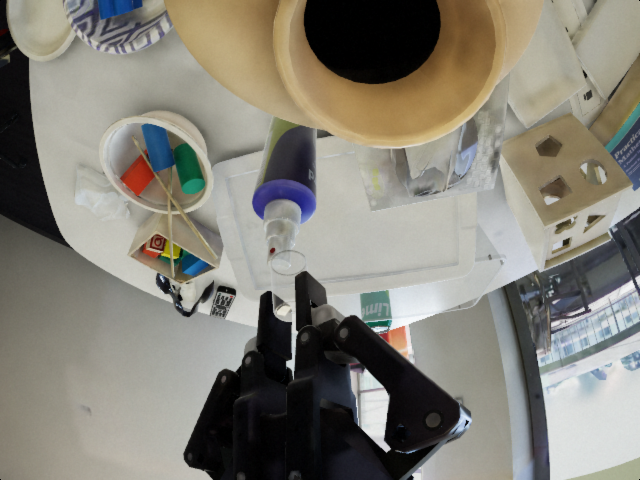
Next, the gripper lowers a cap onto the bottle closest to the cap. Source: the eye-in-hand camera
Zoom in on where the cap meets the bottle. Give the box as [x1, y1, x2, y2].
[230, 220, 360, 350]
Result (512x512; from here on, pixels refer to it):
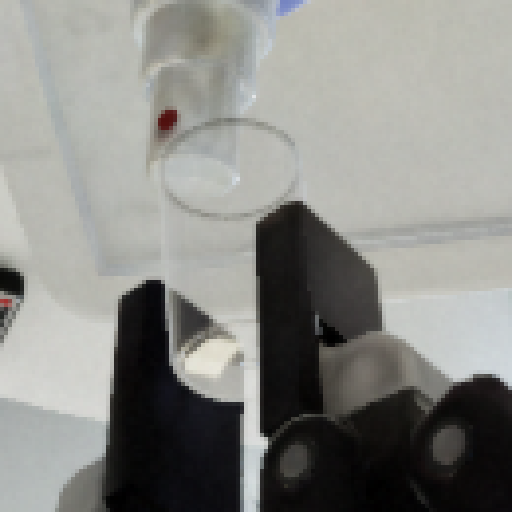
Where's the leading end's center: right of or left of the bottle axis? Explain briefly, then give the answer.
Leading end at (230, 170), bottle at (191, 178)
Gap along the axis ≈ 4.5 mm
Pushed straight on, it lands at (232, 146)
Its miss has a component of 38.4 px right
Scale that way ≈ 6.04 px/mm
Offset = 38.4 / 6.04 = 6.4 mm
Answer: Right
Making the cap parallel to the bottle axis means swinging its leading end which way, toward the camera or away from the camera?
Toward
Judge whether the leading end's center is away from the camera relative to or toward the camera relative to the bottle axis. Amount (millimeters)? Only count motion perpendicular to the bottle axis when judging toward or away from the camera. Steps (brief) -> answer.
Leading end at (230, 170), bottle at (191, 178)
Gap along the axis ≈ 4.5 mm
Pushed straight on, it lands at (232, 146)
Its miss has a component of 35.0 px toward the camera
Scale that way ≈ 3.08 px/mm
Offset = 35.0 / 3.08 = 11.4 mm
Answer: Toward, 11.4 mm
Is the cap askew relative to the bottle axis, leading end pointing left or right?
Left
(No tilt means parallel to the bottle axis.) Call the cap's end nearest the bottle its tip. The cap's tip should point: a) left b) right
b
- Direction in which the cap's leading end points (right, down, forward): [-0.14, -0.66, 0.74]
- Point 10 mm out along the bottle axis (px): (186, 230)
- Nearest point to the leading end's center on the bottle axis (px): (189, 201)
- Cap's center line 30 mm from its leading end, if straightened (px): (219, 347)
